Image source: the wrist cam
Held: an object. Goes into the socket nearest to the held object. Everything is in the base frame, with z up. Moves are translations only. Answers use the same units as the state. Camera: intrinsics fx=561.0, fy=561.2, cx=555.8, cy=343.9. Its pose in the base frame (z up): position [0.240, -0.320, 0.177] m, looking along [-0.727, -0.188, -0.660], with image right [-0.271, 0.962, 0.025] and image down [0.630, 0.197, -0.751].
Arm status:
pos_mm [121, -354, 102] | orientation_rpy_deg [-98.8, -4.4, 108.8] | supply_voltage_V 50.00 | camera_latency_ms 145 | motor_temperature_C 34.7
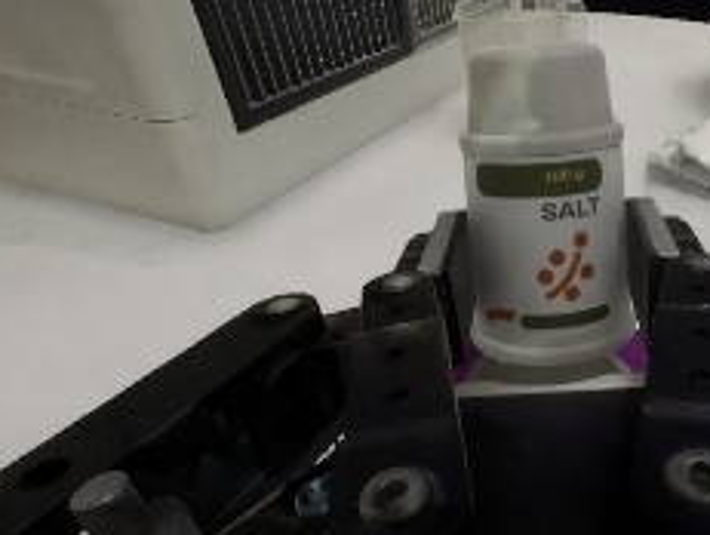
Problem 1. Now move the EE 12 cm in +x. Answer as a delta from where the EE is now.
[120, 0, 0]
